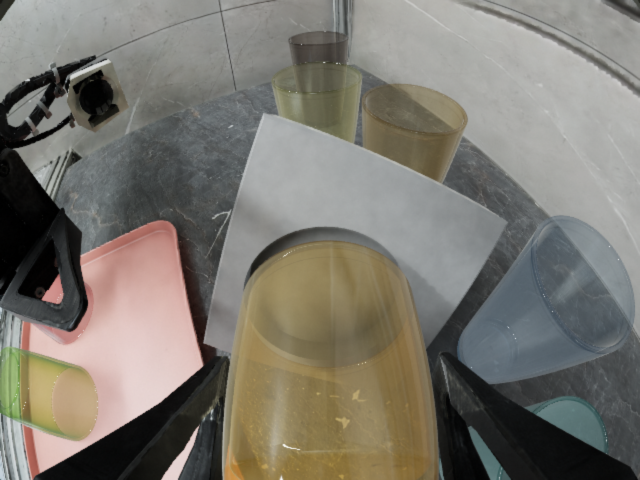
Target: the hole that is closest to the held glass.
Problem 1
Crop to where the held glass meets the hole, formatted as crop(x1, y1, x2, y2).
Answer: crop(100, 110, 470, 480)
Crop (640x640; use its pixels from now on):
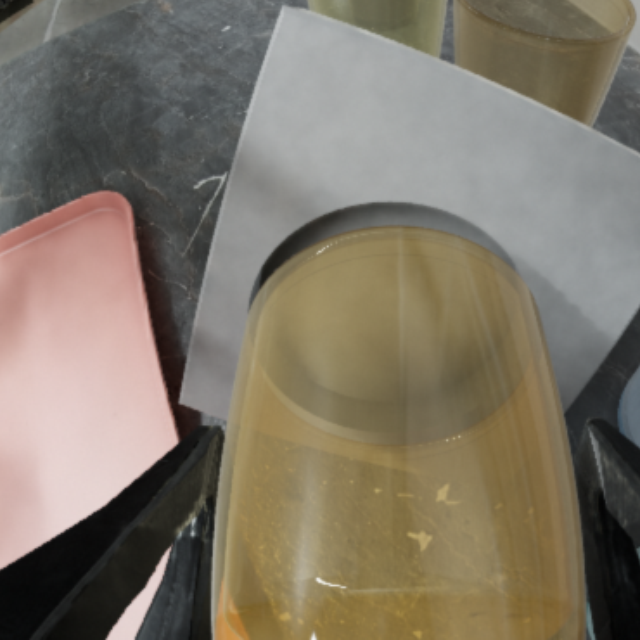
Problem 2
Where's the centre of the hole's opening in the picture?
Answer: (389, 336)
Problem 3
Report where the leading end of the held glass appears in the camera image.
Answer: (394, 357)
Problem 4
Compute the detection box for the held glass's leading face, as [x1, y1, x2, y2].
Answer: [245, 223, 540, 448]
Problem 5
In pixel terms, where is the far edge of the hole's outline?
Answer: (390, 432)
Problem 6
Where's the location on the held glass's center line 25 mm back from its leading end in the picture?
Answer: (395, 424)
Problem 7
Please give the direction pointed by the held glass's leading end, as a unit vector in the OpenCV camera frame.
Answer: [0.00, -0.45, 0.89]
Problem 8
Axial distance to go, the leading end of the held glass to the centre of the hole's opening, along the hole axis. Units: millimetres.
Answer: 10.1 mm
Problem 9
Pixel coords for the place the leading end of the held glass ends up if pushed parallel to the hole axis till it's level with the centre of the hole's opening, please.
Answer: (393, 336)
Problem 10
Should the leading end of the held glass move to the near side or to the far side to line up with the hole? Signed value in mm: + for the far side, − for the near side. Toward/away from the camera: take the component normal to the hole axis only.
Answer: -0.2
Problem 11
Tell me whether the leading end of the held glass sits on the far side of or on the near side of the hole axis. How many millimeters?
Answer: 0.2 mm to the far side
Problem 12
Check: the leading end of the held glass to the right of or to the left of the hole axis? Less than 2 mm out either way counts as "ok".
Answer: ok
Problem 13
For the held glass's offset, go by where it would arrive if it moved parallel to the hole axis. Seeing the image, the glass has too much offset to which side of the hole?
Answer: The right
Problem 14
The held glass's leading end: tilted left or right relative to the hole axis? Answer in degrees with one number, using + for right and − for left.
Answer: -0.3
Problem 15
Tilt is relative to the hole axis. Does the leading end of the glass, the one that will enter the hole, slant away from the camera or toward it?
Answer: toward
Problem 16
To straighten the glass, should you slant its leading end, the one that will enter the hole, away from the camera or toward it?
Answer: away
